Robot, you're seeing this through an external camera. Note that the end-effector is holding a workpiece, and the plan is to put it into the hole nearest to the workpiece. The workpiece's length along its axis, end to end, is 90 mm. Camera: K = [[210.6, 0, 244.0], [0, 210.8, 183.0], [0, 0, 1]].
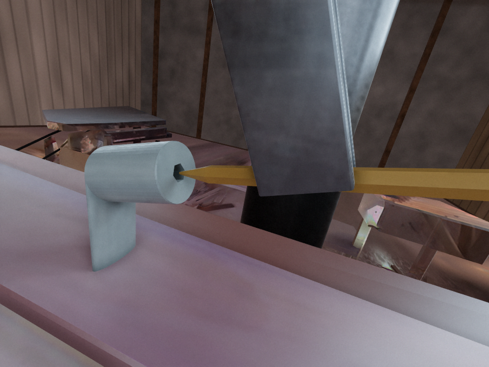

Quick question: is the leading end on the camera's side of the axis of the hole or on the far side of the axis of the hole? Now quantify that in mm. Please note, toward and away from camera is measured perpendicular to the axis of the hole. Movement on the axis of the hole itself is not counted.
0.0 mm

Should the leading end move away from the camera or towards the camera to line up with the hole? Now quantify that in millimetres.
0.0 mm

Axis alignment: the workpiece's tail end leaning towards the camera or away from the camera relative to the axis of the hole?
Towards

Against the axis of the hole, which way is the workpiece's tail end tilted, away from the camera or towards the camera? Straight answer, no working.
Towards

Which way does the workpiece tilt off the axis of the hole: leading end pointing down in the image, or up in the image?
Up

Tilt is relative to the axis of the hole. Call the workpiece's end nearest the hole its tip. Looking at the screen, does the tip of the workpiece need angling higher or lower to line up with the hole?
Lower
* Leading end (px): (179, 173)
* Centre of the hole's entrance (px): (179, 172)
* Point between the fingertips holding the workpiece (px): (308, 171)
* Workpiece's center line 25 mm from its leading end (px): (237, 175)
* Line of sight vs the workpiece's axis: 45°
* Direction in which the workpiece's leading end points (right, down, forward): [-0.88, -0.05, 0.47]
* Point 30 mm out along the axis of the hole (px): (256, 171)

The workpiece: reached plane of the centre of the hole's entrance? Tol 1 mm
Yes
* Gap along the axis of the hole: 0.4 mm
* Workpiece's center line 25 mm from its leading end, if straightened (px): (242, 172)
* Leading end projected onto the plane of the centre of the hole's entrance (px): (179, 173)
